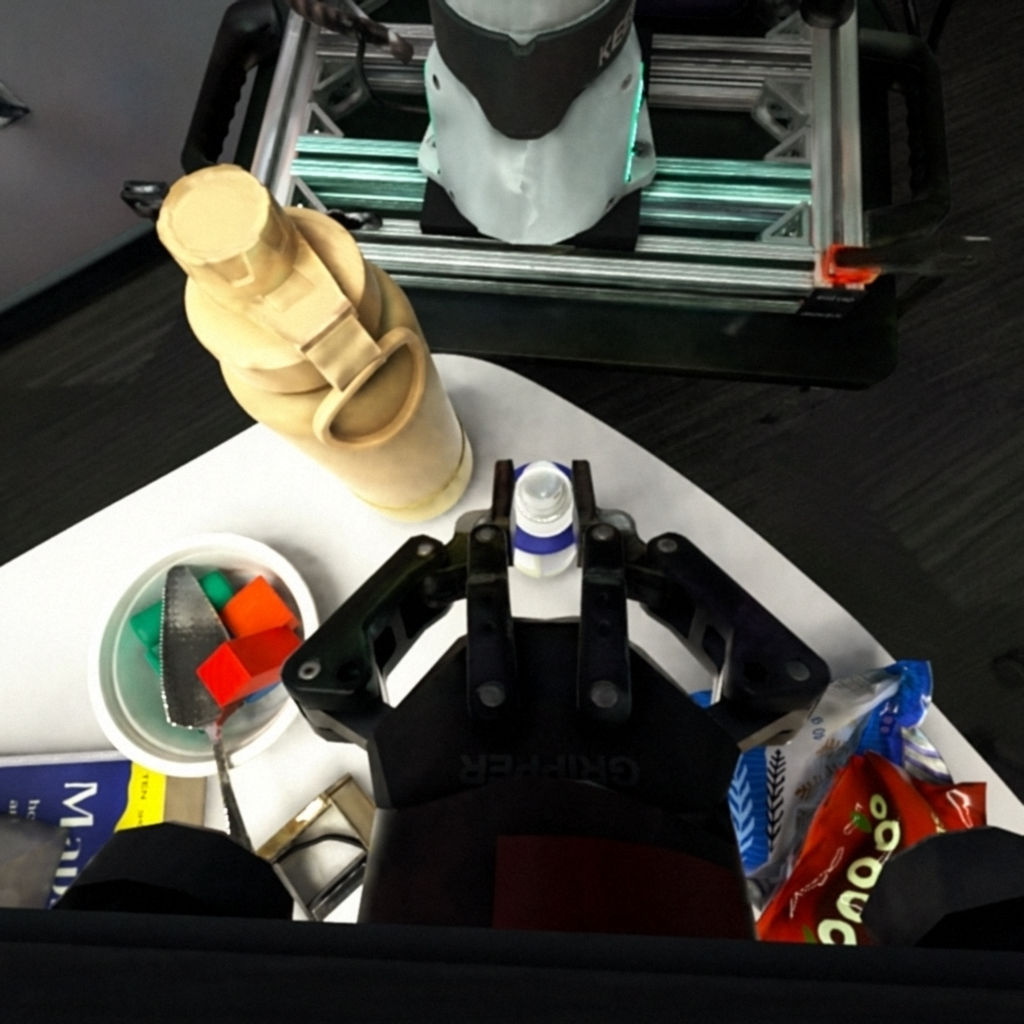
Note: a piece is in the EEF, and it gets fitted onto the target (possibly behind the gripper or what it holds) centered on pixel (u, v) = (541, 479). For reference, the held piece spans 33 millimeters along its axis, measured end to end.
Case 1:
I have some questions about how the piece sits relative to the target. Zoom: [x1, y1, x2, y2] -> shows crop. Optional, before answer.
[470, 410, 650, 590]
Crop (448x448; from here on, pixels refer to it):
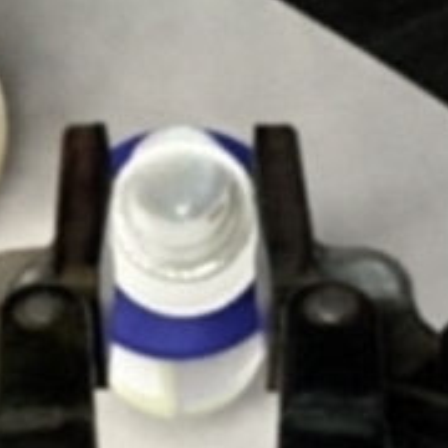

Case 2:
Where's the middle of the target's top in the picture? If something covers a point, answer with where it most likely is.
(179, 173)

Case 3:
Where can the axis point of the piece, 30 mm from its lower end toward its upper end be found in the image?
(182, 212)

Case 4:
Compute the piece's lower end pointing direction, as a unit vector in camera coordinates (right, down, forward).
[0.06, 0.09, 0.99]

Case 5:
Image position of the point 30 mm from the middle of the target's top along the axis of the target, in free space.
(179, 118)

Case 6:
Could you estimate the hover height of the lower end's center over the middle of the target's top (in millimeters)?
4.2 mm

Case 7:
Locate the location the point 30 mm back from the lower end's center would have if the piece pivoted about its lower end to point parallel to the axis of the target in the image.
(184, 185)

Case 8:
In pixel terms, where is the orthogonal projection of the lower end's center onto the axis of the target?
(179, 166)

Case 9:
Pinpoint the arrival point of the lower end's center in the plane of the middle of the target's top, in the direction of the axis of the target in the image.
(182, 238)

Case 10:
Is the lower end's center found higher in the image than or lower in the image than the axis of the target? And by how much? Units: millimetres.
lower, 11.6 mm

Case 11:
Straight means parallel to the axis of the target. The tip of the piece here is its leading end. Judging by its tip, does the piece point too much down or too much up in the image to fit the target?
up

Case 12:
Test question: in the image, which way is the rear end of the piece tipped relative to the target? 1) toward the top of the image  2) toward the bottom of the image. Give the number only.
2
